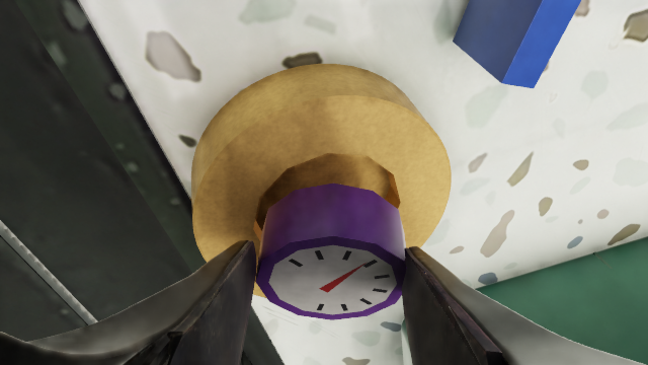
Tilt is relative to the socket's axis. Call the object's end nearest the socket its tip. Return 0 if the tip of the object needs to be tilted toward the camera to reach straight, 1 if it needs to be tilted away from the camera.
1
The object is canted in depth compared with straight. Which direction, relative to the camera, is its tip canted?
Toward the camera
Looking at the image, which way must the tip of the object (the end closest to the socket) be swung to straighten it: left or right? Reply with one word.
left
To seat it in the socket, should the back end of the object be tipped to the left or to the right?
right
